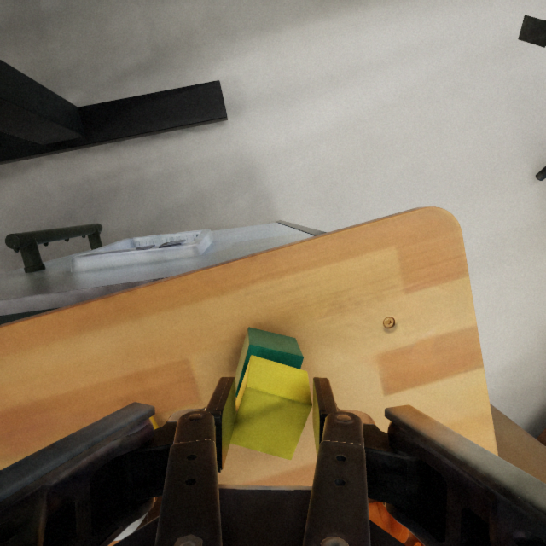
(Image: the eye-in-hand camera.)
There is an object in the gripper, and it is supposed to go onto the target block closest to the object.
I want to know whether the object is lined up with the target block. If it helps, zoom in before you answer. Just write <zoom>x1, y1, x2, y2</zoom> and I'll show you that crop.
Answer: <zoom>210, 320, 350, 460</zoom>
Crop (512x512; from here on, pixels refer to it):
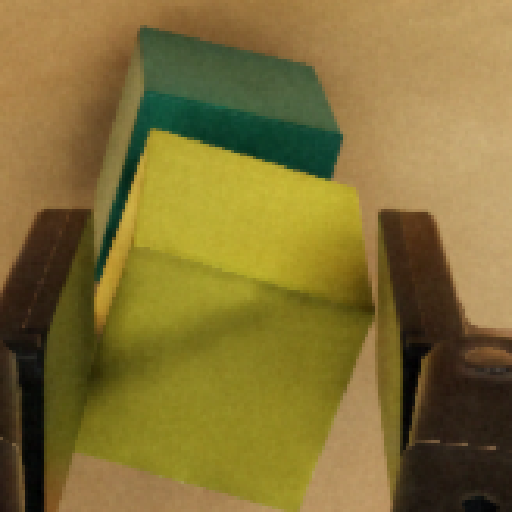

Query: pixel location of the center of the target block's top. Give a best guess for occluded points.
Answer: (218, 209)

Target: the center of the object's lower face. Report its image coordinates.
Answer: (223, 248)

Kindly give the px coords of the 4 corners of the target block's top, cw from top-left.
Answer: (143, 88), (347, 135), (290, 325), (90, 283)

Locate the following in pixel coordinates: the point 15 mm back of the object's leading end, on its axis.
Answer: (220, 313)

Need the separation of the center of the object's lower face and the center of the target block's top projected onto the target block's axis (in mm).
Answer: 5.3 mm

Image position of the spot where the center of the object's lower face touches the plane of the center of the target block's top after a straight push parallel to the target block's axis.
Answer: (220, 230)

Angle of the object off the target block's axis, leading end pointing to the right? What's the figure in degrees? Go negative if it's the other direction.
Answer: 7

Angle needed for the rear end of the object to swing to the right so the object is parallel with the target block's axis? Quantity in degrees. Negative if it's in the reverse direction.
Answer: 7

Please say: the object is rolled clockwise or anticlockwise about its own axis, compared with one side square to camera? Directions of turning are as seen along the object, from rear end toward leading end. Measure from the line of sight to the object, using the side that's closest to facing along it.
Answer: Clockwise

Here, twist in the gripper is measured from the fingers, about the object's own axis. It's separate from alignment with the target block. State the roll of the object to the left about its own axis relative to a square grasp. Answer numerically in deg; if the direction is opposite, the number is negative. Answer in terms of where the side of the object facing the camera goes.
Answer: -18

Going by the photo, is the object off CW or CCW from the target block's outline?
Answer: It's off 2° CW.

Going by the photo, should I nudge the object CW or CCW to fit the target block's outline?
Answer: Nudge it 2° CCW.

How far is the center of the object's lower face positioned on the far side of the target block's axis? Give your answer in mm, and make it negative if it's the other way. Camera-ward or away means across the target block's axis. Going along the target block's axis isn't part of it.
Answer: 3.1

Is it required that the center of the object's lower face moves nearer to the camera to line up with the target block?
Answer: Yes

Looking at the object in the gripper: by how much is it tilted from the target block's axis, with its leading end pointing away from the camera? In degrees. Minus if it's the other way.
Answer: -3
